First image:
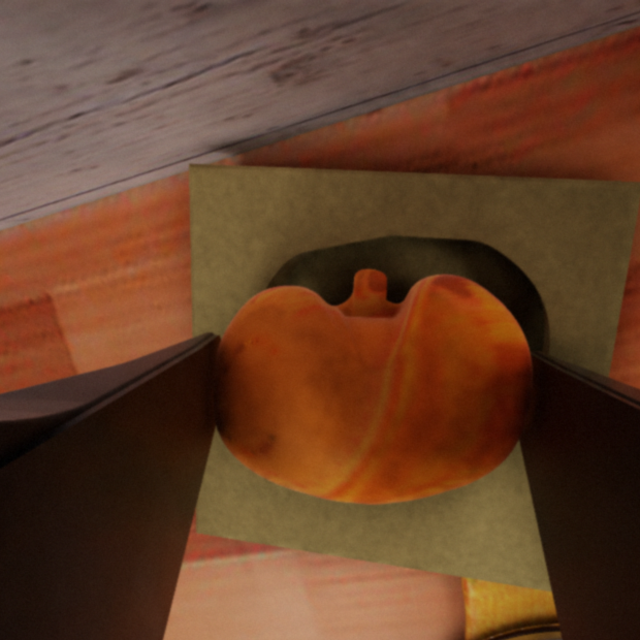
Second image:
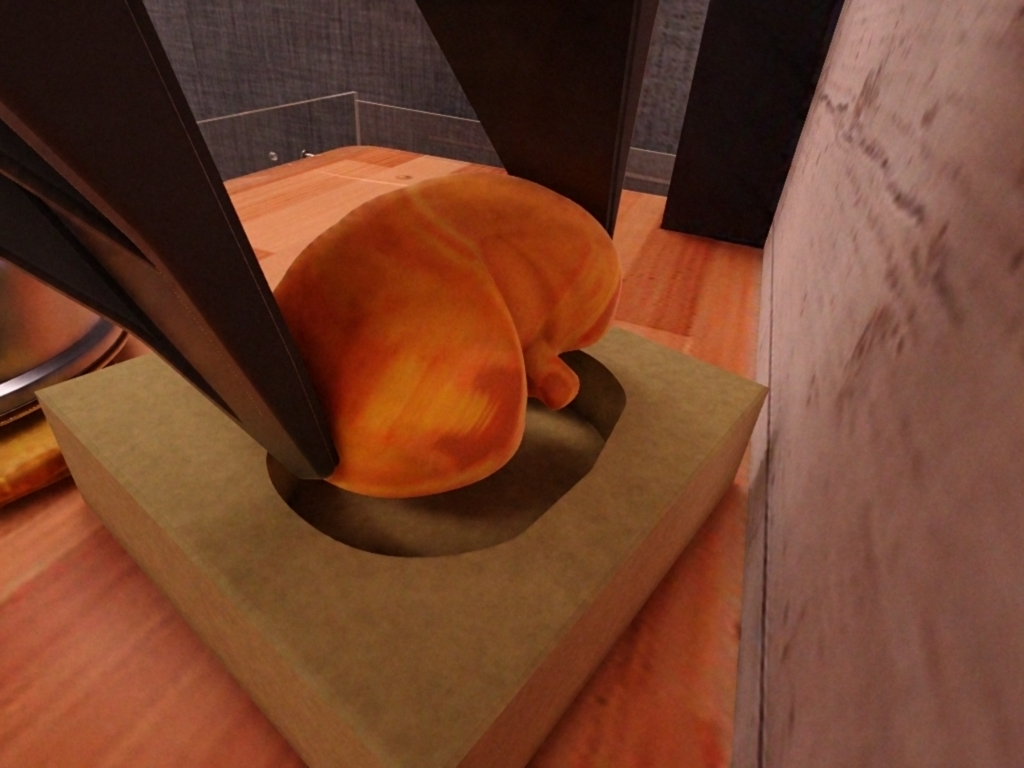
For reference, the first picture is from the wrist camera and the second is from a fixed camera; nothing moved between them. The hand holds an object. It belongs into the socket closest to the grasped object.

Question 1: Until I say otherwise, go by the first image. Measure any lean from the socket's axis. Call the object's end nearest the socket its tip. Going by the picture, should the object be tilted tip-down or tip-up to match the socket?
tip-up
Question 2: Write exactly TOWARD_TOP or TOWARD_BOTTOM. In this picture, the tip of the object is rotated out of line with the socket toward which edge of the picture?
TOWARD_BOTTOM
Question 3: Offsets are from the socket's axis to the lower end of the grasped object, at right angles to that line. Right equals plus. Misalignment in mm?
-3.8 mm
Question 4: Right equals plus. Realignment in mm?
3.8 mm
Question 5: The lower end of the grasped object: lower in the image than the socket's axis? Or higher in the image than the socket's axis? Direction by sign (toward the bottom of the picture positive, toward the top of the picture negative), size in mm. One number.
5.6
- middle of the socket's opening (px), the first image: [393, 350]
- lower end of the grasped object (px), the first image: [369, 384]
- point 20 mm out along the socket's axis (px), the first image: [378, 372]
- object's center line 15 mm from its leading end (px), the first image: [373, 400]
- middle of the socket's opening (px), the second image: [462, 409]
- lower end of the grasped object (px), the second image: [453, 345]
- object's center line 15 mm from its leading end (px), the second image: [444, 273]
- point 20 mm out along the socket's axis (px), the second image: [466, 304]
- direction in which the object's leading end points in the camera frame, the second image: [0.02, 0.69, 0.72]
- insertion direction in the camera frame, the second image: [-0.08, 0.83, 0.55]
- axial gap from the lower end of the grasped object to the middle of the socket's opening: 8.9 mm
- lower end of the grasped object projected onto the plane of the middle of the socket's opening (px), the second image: [452, 388]
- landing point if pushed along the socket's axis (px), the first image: [376, 374]
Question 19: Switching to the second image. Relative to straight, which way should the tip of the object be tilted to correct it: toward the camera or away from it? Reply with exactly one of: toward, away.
toward
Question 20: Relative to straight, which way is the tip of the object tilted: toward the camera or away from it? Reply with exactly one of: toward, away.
away
